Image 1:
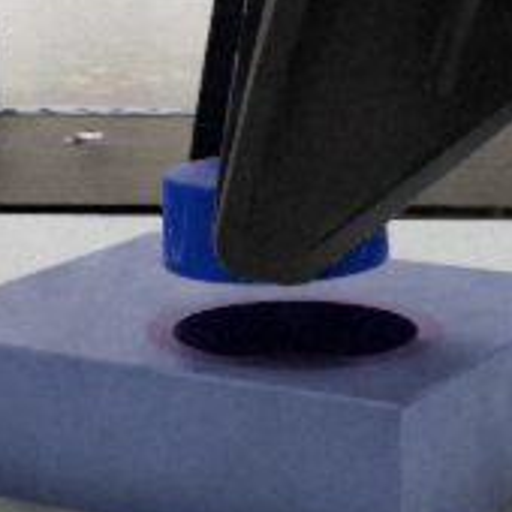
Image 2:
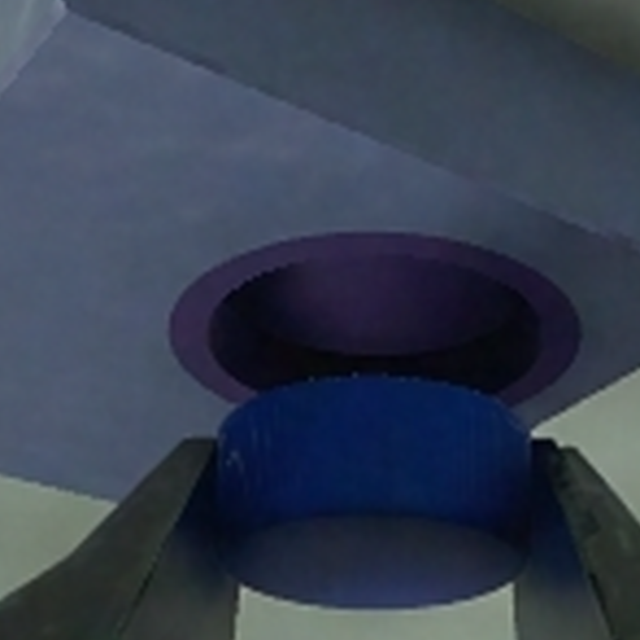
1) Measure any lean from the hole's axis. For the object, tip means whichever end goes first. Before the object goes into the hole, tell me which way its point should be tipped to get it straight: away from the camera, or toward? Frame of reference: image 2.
Away
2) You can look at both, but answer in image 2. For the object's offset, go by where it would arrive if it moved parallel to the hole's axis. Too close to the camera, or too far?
Too far.
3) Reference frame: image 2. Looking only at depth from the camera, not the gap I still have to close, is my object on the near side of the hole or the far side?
It's on the far side.
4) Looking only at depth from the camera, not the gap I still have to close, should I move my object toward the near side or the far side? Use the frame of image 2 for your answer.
Toward the near side.
